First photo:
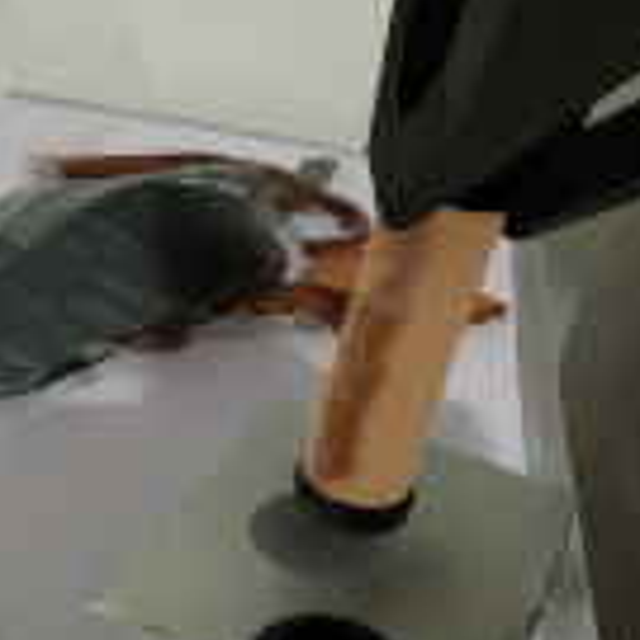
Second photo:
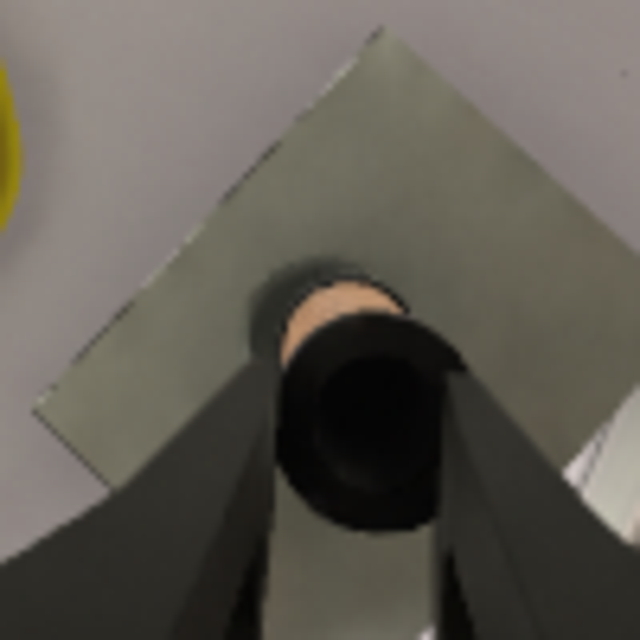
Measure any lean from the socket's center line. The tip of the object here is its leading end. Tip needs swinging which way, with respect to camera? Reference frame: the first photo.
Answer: Away from the camera.
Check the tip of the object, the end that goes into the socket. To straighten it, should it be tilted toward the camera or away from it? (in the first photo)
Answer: Away from it
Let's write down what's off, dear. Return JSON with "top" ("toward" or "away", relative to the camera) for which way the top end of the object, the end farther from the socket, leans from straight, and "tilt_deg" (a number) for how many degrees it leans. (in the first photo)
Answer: {"top": "away", "tilt_deg": 2}
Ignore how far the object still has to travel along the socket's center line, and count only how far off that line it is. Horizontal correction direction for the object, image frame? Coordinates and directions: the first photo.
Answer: left
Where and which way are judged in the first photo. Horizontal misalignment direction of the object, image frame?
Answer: right
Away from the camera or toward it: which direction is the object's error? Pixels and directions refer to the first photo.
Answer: Away from the camera.
